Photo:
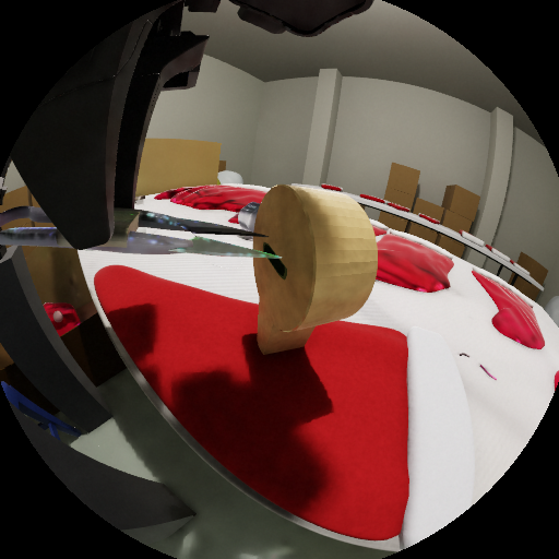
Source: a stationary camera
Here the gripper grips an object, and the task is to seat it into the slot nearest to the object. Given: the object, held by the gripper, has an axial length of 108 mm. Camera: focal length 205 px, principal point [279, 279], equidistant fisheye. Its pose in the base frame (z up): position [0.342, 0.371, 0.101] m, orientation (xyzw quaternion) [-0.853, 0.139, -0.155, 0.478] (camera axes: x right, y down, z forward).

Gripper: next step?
Swing the object's rear end 9° down in the image and 8° farther from the camera, pivoting on its leading end. Move the object 0.43 cm down in the image and 0.68 cm farther from the camera. Then slide it straight in.

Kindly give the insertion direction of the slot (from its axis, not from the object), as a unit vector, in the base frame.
[1.00, 0.00, 0.00]

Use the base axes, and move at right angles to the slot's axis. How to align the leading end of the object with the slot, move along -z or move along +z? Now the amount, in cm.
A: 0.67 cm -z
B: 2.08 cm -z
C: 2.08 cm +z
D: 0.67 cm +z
A

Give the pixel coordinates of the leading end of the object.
[277, 247]

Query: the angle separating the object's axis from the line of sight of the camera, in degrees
59

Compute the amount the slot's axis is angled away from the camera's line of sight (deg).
68

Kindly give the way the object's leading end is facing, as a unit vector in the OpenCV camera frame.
[0.84, 0.06, 0.53]

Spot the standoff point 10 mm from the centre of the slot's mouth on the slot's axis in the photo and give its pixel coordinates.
[248, 260]

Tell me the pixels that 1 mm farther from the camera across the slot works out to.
1.0

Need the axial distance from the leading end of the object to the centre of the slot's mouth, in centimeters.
0.09

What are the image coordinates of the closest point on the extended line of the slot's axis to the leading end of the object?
[271, 258]

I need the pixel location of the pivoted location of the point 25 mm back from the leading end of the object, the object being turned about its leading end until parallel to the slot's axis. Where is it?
[205, 250]

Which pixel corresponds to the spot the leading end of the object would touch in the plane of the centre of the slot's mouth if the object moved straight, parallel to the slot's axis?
[280, 246]
